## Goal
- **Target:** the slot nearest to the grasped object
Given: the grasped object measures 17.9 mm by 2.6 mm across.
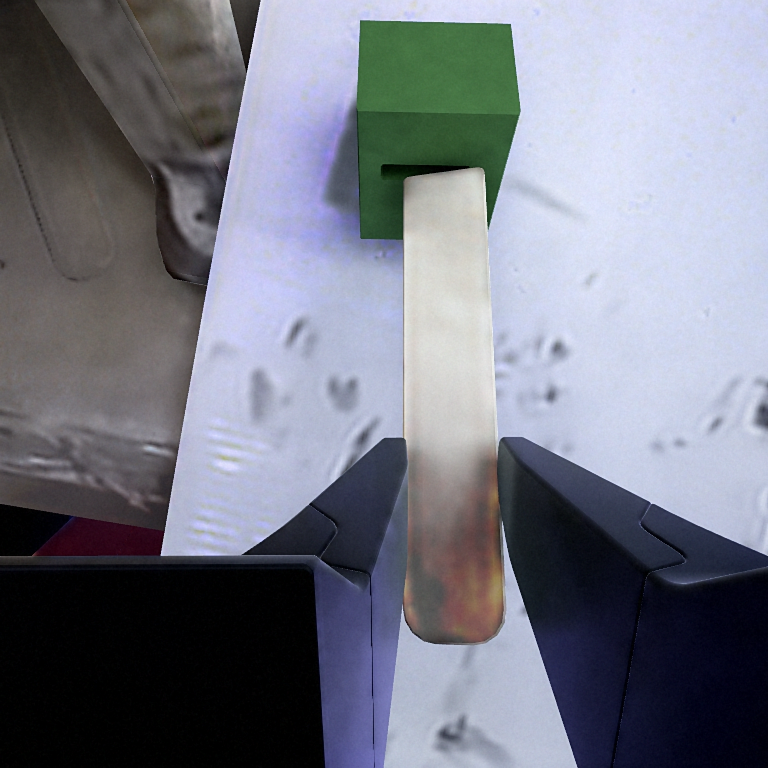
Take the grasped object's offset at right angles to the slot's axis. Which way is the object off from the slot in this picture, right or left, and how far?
Right, 4 mm
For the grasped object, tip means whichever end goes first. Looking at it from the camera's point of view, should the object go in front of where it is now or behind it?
behind
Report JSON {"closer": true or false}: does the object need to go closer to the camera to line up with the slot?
{"closer": false}
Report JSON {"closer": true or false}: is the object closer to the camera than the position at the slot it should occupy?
{"closer": true}
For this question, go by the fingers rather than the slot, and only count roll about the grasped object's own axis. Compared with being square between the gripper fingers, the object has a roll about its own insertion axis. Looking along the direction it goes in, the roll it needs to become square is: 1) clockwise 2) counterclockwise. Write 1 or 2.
1
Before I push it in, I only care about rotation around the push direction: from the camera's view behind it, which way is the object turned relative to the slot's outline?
Counterclockwise
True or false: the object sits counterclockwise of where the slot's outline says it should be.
True.
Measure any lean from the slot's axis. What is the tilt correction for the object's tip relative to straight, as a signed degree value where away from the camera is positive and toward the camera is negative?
+6°
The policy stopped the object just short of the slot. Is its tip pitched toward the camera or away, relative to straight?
Its tip is pitched toward the camera.
